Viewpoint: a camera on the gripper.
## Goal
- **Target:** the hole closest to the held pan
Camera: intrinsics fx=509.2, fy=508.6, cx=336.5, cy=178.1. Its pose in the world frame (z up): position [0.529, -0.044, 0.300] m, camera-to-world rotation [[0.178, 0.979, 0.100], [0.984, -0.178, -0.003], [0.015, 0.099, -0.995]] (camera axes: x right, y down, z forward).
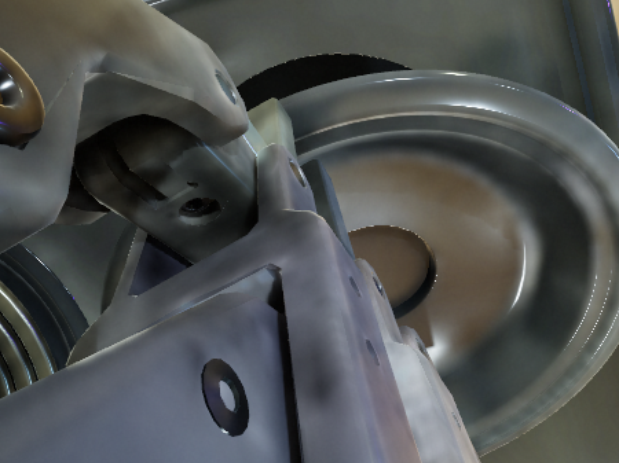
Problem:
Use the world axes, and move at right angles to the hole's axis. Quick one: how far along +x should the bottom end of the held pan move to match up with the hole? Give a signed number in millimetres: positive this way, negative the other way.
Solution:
-10.0
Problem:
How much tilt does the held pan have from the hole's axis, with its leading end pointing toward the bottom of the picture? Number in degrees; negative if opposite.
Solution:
-26
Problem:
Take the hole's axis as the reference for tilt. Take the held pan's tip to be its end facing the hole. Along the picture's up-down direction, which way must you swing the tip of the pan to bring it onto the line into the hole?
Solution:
Downward
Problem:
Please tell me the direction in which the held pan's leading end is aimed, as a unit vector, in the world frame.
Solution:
[-0.46, -0.07, -0.89]
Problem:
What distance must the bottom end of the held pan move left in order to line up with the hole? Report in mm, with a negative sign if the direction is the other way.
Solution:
11.3
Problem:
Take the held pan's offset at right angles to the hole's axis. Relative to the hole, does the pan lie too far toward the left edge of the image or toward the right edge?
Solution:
It lies too far toward the right edge.
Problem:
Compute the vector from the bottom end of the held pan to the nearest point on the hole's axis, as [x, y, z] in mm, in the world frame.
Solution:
[-10.0, -9.7, 0.0]
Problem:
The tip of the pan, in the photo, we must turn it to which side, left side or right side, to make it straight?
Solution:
right
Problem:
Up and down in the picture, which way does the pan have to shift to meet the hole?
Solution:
Up
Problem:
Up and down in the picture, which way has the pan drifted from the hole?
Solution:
Down
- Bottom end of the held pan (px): (369, 270)
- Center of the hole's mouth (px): (338, 225)
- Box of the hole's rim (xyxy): [167, 53, 508, 386]
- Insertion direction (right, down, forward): [-0.01, -0.10, 0.99]
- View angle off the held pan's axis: 44 degrees
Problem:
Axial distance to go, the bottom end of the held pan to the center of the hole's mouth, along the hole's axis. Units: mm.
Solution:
Hard to tell when looking along the axis: probably 48 to 74 mm. A side view would help.
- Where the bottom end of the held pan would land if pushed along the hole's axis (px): (361, 241)
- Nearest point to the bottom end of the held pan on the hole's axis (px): (340, 250)
